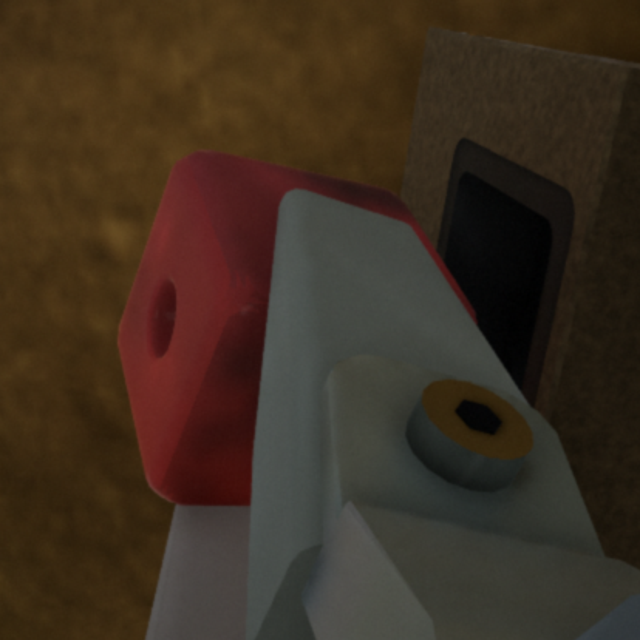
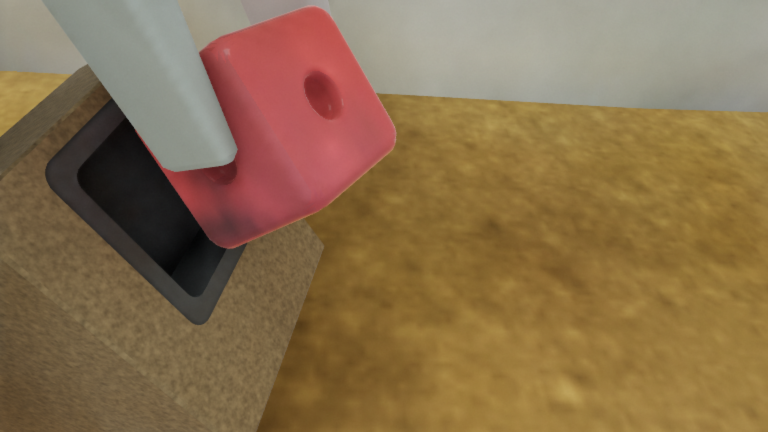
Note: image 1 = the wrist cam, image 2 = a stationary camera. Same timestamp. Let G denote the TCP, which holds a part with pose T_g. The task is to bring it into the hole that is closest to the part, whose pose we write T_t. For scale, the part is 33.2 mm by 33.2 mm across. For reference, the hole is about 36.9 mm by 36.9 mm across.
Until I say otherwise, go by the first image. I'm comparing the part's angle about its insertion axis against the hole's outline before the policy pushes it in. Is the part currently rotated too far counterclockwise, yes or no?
No.
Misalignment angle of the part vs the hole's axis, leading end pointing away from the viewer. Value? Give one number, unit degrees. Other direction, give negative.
13
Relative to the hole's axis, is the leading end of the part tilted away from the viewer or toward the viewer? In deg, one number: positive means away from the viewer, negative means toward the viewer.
13
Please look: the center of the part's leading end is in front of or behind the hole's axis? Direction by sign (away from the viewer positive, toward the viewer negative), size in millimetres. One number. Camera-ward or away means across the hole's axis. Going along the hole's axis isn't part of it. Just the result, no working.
0
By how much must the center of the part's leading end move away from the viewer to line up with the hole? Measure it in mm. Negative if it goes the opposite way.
0
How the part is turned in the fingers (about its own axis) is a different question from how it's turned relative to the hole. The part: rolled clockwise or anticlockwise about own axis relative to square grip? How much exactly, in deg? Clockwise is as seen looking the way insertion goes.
Clockwise, 2°
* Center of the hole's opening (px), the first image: (478, 318)
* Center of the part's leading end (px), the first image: (397, 345)
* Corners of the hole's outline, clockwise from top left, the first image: (461, 167), (556, 224), (498, 495), (421, 386)
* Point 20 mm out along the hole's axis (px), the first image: (342, 307)
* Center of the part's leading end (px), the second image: (224, 157)
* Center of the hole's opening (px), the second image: (179, 187)
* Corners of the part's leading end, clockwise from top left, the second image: (120, 117), (231, 70), (304, 187), (215, 256)
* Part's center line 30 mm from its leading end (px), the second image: (314, 101)
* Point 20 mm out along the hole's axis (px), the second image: (248, 163)
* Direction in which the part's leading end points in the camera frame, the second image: [-0.73, 0.28, 0.62]
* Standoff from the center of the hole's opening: 12 mm
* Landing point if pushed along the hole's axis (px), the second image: (185, 171)
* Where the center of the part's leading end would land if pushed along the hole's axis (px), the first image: (474, 350)
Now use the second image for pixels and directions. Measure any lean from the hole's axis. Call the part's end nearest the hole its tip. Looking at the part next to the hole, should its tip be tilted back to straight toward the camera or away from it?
Its tip should be tilted back toward the camera.
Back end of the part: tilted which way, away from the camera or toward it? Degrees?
Toward the camera, 11°
